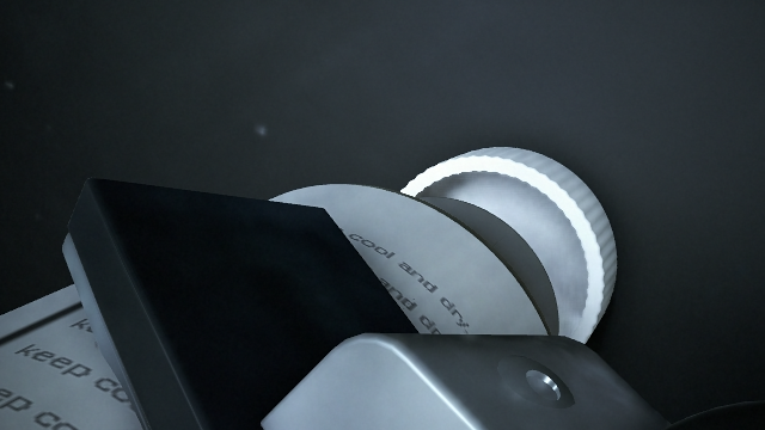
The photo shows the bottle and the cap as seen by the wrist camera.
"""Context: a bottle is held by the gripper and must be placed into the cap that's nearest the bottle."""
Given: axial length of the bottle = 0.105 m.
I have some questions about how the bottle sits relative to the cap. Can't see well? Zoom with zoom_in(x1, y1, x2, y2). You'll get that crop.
zoom_in(260, 50, 640, 430)
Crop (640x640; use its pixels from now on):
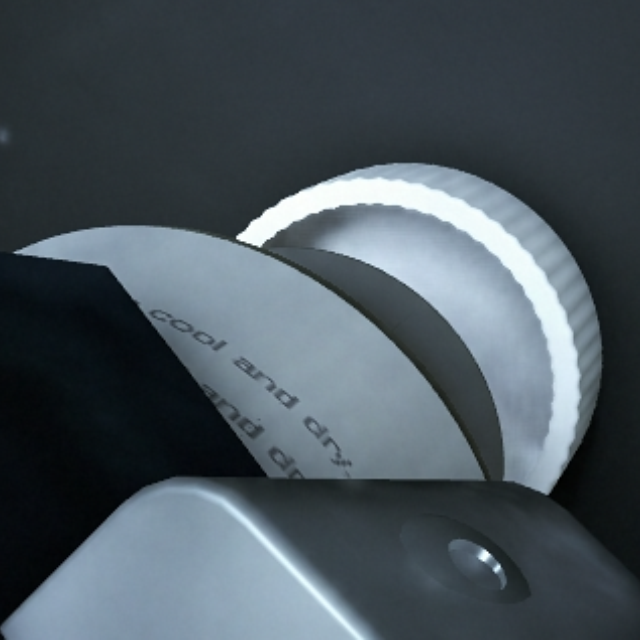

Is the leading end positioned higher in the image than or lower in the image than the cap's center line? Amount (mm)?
Lower, 1 mm

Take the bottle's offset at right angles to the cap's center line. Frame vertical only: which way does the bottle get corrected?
Toward the top

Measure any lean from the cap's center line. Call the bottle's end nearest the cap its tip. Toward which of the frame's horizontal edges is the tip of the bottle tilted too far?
Toward the top edge

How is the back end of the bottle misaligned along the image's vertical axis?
Tilted down

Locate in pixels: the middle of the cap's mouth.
[375, 377]

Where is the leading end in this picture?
[306, 441]

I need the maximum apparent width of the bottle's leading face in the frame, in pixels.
403 px

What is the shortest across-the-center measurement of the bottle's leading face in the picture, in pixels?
347 px

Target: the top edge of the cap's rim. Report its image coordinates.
[379, 201]

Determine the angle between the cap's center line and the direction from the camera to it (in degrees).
22°

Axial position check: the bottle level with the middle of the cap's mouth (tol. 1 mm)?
No

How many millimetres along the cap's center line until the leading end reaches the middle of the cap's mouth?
20 mm

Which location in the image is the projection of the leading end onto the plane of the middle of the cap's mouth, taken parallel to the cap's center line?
[375, 384]
